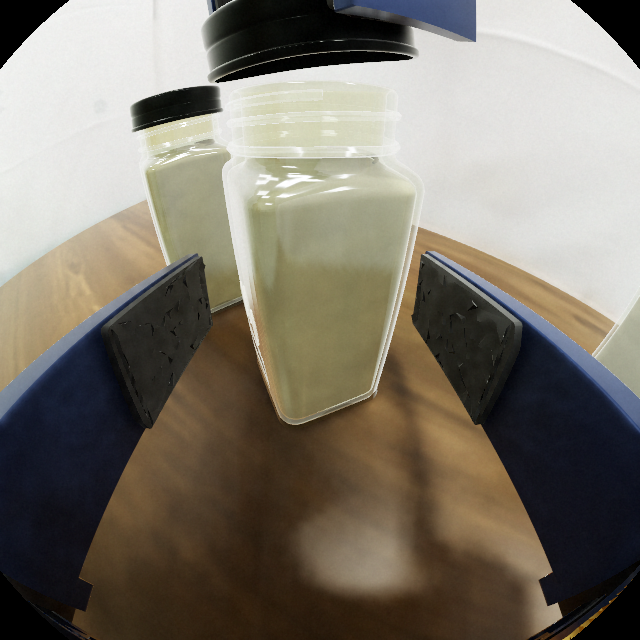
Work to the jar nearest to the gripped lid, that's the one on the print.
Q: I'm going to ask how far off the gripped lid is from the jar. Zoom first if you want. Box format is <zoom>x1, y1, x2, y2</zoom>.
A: <zoom>160, 0, 520, 360</zoom>
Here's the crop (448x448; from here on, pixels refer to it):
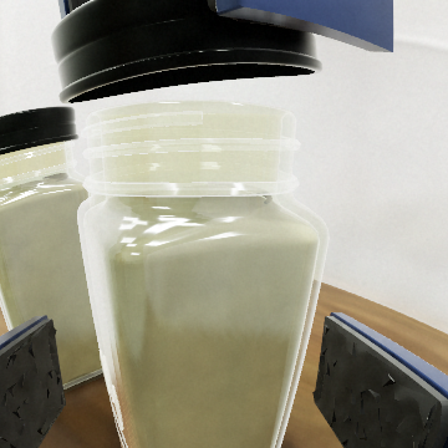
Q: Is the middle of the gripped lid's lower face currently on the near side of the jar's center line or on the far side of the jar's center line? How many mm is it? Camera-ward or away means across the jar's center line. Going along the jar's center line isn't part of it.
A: Can't tell exactly from this view: somewhere between 11.0 mm to the near side and 3.0 mm to the far side. I'd look again from closer, or from another side.
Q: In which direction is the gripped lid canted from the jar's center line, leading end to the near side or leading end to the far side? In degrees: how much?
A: 4.8° to the far side
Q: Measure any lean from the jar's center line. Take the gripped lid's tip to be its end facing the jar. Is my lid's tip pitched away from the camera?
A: Yes.
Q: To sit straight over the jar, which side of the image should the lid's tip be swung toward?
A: Left
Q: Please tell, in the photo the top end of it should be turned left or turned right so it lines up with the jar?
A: right
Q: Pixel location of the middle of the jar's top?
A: (191, 107)
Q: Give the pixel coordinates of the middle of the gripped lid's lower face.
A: (190, 78)
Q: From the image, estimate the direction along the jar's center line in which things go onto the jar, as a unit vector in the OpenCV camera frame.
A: [-0.01, 0.72, 0.69]
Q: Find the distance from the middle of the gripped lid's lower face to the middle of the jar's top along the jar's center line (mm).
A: 5.2
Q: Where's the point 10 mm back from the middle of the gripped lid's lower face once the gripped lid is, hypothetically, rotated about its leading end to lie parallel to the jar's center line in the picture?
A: (190, 25)
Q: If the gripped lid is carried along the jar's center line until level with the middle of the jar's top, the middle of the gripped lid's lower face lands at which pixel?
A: (190, 106)
